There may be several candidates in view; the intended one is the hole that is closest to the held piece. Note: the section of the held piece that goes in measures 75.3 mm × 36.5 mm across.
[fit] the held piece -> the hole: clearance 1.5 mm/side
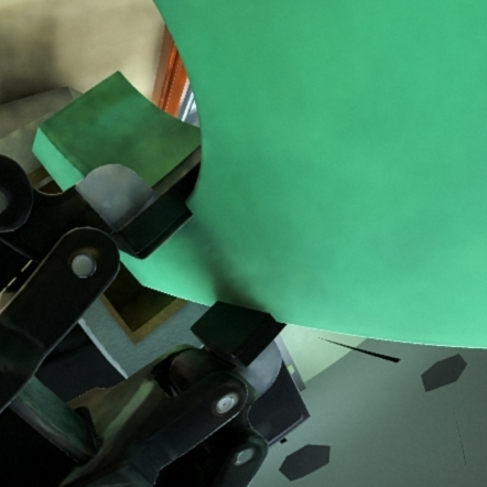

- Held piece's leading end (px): (117, 194)
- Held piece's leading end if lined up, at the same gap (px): (122, 238)
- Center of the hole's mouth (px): (119, 238)
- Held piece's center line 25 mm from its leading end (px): (137, 186)

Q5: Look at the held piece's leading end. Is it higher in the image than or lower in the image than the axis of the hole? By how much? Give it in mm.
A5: Higher, 19.2 mm

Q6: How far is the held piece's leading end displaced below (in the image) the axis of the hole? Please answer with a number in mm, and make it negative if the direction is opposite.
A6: -19.2
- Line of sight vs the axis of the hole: 18°

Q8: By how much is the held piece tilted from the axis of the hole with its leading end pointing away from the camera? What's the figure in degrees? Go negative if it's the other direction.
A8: +1

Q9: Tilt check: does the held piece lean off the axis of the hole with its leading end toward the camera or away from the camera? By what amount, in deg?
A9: Away, 1°
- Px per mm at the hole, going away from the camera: 2.2
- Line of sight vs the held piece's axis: 18°
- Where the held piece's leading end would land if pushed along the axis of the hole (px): (114, 195)

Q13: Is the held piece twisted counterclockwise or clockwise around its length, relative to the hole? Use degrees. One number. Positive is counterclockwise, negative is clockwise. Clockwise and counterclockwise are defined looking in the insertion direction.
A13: +6

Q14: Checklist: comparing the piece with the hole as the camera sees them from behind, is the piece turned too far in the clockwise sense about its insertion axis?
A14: No
